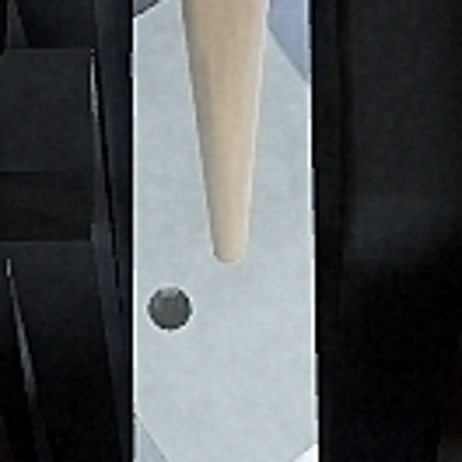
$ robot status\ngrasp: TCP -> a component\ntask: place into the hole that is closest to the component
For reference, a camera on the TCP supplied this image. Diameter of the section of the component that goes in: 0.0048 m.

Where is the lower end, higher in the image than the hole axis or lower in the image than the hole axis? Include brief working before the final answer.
Lower end at (229, 249), hole at (169, 308)
Gap along the axis ≈ 18.0 mm
Pushed straight in, it lands at (217, 284)
Its miss has a component of 25.4 px toward the top of the picture
Scale that way ≈ 7.24 px/mm
Offset = 25.4 / 7.24 = 3.5 mm
Answer: higher

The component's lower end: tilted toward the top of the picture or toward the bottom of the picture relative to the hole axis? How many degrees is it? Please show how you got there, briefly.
Lower end at (229, 249)
50 mm back along its center line: (228, 178)
If it were straight, that would be at (272, 131)
The difference has a component of 46.3 px toward the bottom of the picture
At about 8.73 px/mm, that's 46.3 / 8.73 = 5.3 mm
Its top leans asin(5.3 / 50) = 6° that way, so its lower end points toward the top of the picture
Answer: up, 6°

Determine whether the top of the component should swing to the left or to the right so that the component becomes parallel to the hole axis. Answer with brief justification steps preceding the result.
Lower end at (229, 249)
50 mm back along its center line: (228, 178)
If it were straight, that would be at (272, 131)
The difference has a component of 44.6 px to the left
At about 8.98 px/mm, that's 44.6 / 8.98 = 5.0 mm
Its top leans asin(5.0 / 50) = 6° that way, so its lower end points to the right
Answer: right

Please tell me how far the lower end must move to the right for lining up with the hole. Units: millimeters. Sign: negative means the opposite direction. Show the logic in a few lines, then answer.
Lower end at (229, 249), hole at (169, 308)
Gap along the axis ≈ 18.0 mm
Pushed straight in, it lands at (217, 284)
Its miss has a component of 47.4 px to the right
Scale that way ≈ 7.26 px/mm
Offset = 47.4 / 7.26 = 6.5 mm
Answer: -6.5

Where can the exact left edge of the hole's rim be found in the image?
(147, 308)

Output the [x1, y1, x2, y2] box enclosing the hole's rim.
[148, 287, 191, 330]

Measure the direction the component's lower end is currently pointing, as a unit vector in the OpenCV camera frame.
[0.03, 0.35, 0.94]

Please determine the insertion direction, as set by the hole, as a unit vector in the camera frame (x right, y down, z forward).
[-0.07, 0.44, 0.89]

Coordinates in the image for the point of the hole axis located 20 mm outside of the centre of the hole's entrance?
(181, 271)

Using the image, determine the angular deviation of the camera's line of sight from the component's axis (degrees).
9°
